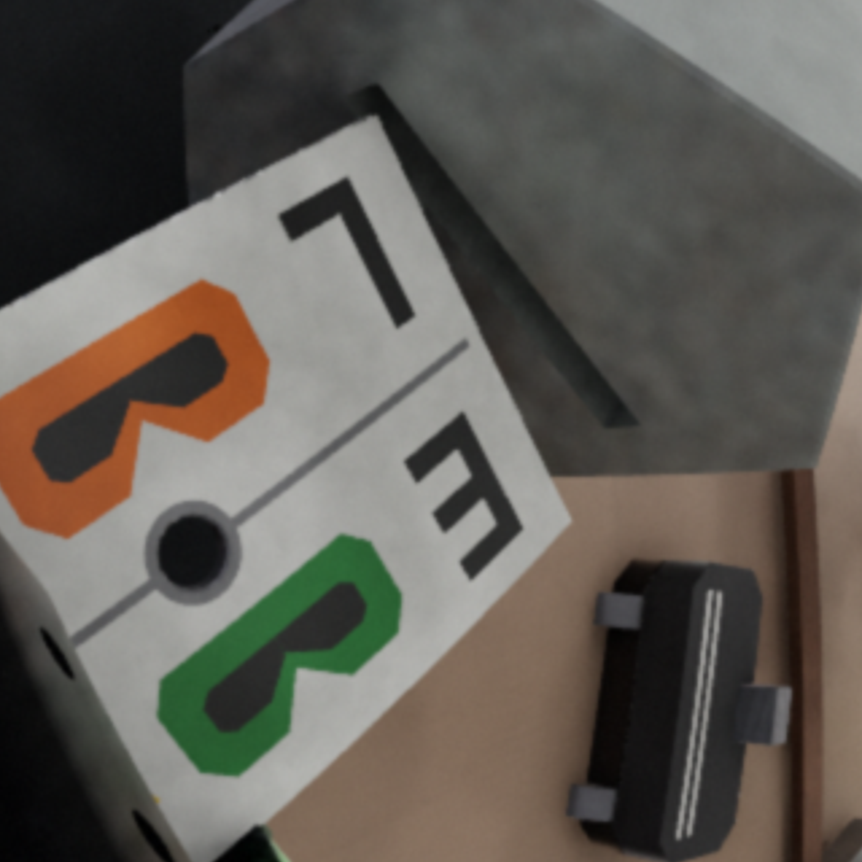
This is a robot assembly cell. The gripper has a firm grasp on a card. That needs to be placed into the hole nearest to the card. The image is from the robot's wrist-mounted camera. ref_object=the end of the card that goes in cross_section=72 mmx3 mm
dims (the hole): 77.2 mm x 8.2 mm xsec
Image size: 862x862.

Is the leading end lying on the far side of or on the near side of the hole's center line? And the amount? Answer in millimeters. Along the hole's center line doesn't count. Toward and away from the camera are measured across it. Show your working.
Leading end at (474, 332), hole at (505, 278)
Gap along the axis ≈ 11.9 mm
Pushed straight in, it lands at (505, 276)
Its miss has a component of 1.7 px to the near side
Scale that way ≈ 3.72 px/mm
Offset = 1.7 / 3.72 = 0.5 mm
So: near side, 0.5 mm
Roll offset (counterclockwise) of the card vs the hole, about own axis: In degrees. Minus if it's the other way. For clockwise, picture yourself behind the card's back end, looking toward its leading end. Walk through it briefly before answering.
Across its leading end, its midline runs from (371, 116) to (565, 519)
Matched to the hole, that would run from (376, 114) to (560, 518)
So it's rolled about 2° counterclockwise
So: 2
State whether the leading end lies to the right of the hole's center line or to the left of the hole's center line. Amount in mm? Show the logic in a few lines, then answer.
Leading end at (474, 332), hole at (505, 278)
Gap along the axis ≈ 11.9 mm
Pushed straight in, it lands at (505, 276)
Its miss has a component of 1.1 px left
Scale that way ≈ 6.31 px/mm
Offset = 1.1 / 6.31 = 0.2 mm
So: left, 0.2 mm
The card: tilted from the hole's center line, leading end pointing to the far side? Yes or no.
yes
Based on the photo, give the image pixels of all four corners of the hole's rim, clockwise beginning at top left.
(341, 97), (377, 82), (641, 425), (604, 428)
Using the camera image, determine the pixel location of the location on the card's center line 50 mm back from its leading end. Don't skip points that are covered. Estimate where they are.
(219, 528)
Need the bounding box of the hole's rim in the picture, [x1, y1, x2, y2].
[341, 82, 641, 428]
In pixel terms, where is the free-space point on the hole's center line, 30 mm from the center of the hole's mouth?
(421, 427)
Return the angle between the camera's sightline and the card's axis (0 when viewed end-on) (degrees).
53 degrees
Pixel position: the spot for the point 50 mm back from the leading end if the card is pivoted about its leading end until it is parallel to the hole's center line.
(310, 618)
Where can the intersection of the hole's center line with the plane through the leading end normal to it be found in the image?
(474, 334)
